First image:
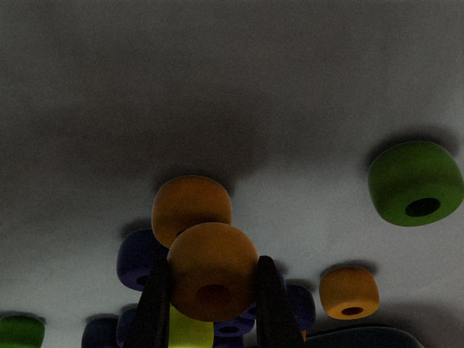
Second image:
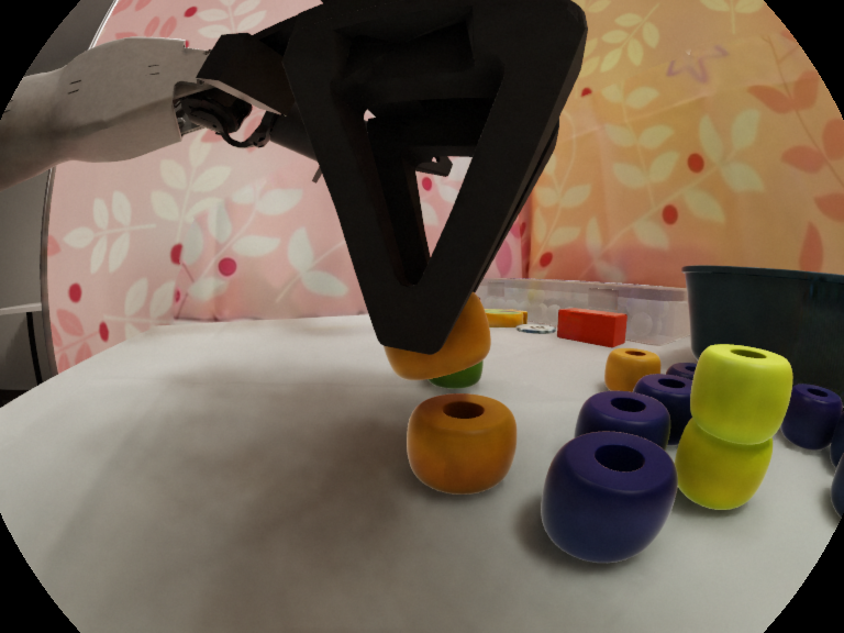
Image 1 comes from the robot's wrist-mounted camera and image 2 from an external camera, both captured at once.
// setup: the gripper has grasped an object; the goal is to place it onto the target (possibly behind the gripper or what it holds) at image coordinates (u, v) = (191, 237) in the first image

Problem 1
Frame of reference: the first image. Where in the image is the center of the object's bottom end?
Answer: (212, 250)
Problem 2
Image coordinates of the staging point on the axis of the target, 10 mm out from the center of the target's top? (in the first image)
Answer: (190, 264)
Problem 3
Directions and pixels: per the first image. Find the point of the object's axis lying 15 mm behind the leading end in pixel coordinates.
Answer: (213, 287)
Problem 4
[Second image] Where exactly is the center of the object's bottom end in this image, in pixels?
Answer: (444, 366)
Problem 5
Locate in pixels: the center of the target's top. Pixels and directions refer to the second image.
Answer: (463, 409)
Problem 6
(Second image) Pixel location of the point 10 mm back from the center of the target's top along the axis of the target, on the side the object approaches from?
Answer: (464, 371)
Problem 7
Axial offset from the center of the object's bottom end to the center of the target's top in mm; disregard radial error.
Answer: 8.6 mm
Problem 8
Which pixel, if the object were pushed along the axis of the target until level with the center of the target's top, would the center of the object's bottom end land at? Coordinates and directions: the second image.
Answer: (443, 396)
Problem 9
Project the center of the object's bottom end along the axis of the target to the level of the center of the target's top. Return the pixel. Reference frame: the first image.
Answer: (212, 226)
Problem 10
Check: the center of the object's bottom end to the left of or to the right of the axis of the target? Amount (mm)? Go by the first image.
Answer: right, 7.2 mm
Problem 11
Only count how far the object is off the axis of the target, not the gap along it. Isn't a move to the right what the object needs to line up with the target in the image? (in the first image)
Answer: No
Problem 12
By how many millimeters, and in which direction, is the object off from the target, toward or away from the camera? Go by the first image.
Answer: 7.2 mm toward the camera
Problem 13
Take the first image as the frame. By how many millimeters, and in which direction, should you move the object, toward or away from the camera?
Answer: 7.2 mm away from the camera
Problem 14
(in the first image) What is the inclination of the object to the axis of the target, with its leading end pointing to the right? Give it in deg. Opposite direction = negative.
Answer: -0.4
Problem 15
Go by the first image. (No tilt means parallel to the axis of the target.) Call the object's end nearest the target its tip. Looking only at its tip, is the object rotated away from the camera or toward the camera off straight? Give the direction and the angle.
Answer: Away from the camera, 16.5°
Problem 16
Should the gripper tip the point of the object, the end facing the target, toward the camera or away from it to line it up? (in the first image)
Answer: Toward the camera
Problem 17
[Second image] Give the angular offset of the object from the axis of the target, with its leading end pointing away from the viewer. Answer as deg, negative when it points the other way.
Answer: -4.4
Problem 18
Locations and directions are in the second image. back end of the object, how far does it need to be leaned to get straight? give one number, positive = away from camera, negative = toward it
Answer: -4.4°
